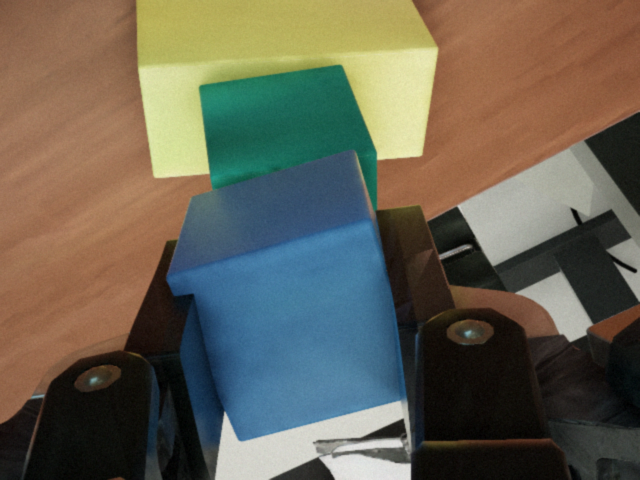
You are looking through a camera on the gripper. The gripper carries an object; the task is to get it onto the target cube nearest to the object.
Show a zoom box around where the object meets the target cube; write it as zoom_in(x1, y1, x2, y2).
zoom_in(20, 70, 400, 450)
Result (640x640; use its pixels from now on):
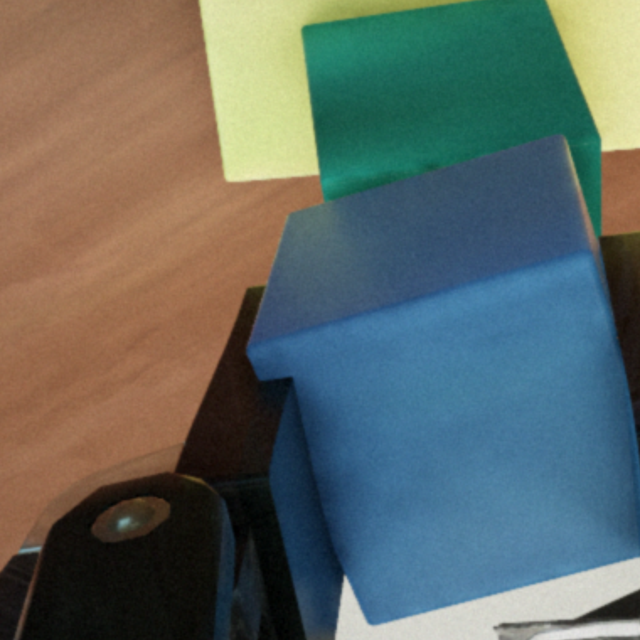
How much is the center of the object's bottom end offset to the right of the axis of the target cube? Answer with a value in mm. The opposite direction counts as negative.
-1.4
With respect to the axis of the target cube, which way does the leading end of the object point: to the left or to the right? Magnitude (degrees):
Right, 5 degrees
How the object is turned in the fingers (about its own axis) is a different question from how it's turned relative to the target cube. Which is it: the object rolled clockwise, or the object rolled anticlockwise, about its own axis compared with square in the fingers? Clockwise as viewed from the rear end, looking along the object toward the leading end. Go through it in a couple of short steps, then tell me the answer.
Across its leading end, its midline runs from [336, 338] to [604, 262]
Square in the fingers, that would run from [330, 319] to [608, 282]
So it's rolled about 9° anticlockwise
=> Anticlockwise
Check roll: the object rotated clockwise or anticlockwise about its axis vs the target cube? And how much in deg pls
Anticlockwise, 12 degrees
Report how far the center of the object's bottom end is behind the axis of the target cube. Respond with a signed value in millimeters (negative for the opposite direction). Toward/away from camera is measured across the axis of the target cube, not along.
-2.3
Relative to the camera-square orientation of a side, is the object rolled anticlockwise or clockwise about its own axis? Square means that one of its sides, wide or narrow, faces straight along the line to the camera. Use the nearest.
Anticlockwise
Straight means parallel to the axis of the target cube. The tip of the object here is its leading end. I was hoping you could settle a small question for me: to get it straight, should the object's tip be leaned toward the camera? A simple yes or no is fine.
Yes
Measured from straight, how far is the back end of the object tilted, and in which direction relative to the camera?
19°, toward the camera
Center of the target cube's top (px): [473, 262]
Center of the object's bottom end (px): [469, 301]
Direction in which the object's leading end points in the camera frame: [-0.03, -0.43, 0.90]
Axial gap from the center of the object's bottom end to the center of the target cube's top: 8.1 mm
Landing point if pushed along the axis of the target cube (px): [457, 249]
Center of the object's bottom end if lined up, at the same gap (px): [485, 313]
